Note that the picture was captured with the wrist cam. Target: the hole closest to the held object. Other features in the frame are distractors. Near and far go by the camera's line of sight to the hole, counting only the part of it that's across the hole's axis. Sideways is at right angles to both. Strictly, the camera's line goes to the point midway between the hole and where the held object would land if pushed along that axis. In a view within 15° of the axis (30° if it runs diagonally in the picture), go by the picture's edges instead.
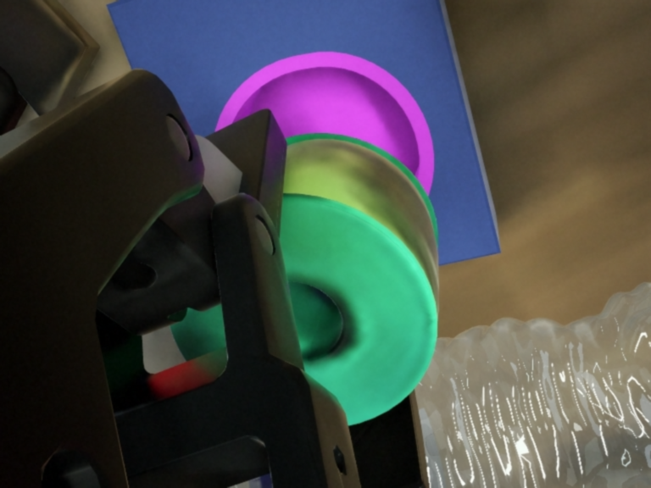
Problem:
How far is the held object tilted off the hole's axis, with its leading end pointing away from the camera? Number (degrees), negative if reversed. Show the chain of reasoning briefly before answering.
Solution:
Leading end at (324, 237)
30 mm back along its center line: (297, 306)
If it were straight, that would be at (297, 300)
The difference has a component of 5.5 px away from the camera
At about 4.7 px/mm, that's 5.5 / 4.7 = 1.2 mm
Its rear end leans asin(1.2 / 30) = 2° that way, so its leading end points toward the camera
So: -2
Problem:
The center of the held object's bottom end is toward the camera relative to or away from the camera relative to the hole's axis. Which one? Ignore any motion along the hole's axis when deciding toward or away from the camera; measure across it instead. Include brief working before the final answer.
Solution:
Leading end at (324, 237), hole at (320, 162)
Gap along the axis ≈ 36.3 mm
Pushed straight in, it lands at (346, 184)
Its miss has a component of 8.0 px away from the camera
Scale that way ≈ 3.58 px/mm
Offset = 8.0 / 3.58 = 2.2 mm
So: Away
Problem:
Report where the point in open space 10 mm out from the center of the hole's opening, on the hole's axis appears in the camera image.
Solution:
(313, 174)
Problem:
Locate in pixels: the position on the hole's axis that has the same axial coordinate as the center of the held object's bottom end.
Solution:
(293, 212)
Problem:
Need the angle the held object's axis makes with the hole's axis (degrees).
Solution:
2 degrees
